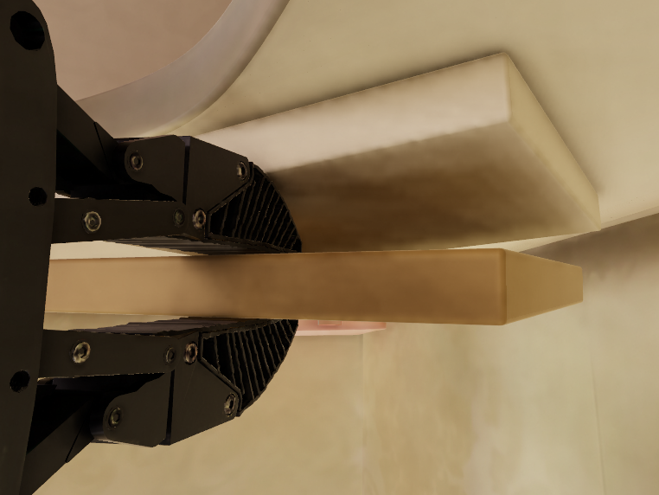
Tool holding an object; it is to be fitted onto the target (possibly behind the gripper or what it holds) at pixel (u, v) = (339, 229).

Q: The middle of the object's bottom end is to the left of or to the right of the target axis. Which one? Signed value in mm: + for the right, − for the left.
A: -8.0
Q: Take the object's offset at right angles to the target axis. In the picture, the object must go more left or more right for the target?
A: More right
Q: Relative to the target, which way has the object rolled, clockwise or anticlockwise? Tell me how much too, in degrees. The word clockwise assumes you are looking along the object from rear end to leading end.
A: 3 deg clockwise
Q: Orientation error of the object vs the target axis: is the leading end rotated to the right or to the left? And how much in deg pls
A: 1 deg right
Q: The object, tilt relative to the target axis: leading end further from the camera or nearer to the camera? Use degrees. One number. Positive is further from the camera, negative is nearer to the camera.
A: -7
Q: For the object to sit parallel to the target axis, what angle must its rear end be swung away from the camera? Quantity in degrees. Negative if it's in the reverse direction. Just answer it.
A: -7
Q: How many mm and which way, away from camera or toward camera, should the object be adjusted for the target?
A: 8.8 mm away from the camera.
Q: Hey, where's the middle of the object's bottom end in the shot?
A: [320, 264]
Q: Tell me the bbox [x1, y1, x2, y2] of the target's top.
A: [15, 118, 602, 270]
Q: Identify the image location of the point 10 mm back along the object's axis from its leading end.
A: [320, 287]
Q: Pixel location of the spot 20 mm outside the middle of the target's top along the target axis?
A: [338, 272]
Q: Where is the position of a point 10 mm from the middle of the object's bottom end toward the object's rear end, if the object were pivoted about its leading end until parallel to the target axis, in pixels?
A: [320, 287]
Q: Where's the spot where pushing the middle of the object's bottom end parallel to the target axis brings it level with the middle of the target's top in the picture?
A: [321, 224]
